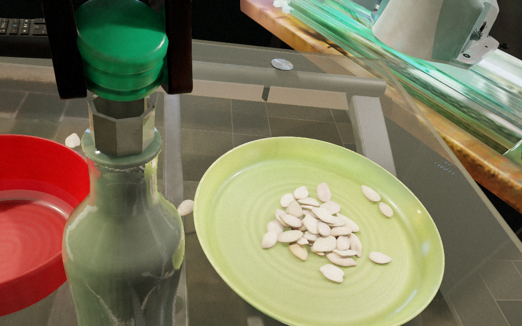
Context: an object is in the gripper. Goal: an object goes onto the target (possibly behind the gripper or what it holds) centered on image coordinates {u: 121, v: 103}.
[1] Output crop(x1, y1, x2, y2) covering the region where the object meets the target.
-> crop(20, 0, 230, 210)
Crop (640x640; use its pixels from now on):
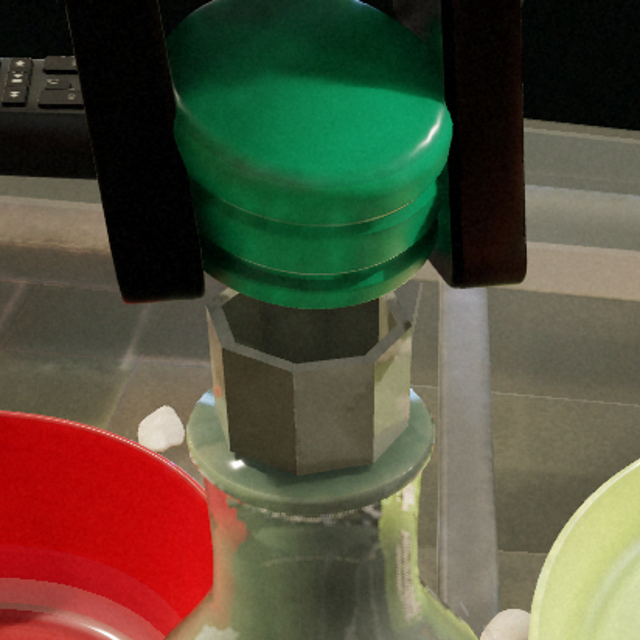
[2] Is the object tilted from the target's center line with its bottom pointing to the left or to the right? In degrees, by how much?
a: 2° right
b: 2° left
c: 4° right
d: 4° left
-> b
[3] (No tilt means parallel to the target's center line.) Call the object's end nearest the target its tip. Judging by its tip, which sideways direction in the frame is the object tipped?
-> Left
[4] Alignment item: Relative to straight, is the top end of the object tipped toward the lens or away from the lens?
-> The top end is tipped 19° toward the lens.
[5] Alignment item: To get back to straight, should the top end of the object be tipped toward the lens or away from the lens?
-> The top end should be tipped 19° away from the lens.
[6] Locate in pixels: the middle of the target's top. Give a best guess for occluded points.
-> [310, 315]
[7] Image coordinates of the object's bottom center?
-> [307, 207]
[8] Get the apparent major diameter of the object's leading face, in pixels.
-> 277 px
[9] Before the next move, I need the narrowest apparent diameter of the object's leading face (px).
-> 198 px
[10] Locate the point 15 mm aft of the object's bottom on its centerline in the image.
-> [309, 91]
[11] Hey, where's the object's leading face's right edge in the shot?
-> [440, 215]
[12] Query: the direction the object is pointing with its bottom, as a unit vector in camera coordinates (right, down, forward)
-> [-0.29, 0.50, 0.82]
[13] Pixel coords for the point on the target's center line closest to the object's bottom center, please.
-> [307, 208]
